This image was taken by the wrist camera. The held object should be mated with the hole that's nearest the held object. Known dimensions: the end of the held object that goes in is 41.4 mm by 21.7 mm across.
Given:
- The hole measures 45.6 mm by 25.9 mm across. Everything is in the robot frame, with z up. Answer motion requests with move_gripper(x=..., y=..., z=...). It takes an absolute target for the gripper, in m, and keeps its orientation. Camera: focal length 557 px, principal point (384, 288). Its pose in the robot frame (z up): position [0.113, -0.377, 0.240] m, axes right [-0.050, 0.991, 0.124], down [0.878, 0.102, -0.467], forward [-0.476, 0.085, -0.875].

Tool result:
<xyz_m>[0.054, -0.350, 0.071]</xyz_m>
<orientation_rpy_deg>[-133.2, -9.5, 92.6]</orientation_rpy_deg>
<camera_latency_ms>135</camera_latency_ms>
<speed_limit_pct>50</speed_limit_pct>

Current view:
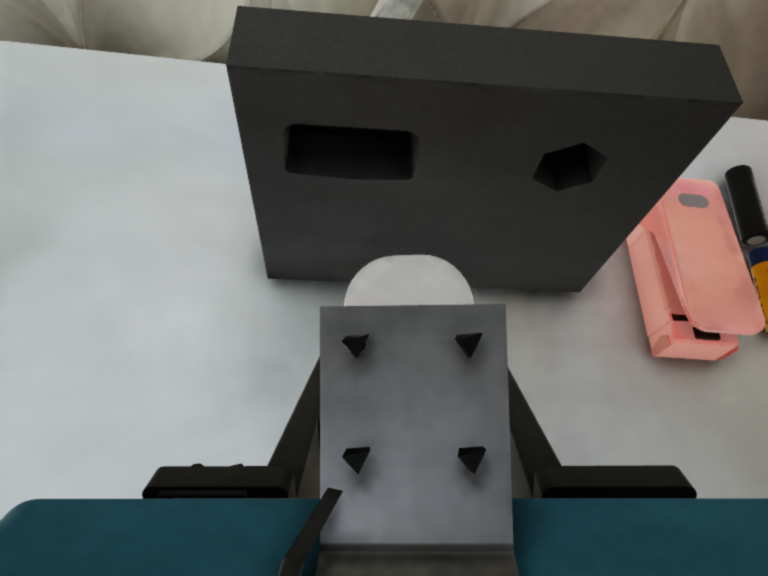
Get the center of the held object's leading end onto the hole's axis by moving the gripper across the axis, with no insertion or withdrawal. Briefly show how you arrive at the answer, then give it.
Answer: Now at [0.054, -0.350, 0.071]
Move by [0.001, -0.021, 0.012]
x: 0.054 + 0.001 = 0.055
y: -0.350 - 0.021 = -0.371
z: 0.071 + 0.012 = 0.083
Answer: move_gripper(x=0.055, y=-0.371, z=0.083)
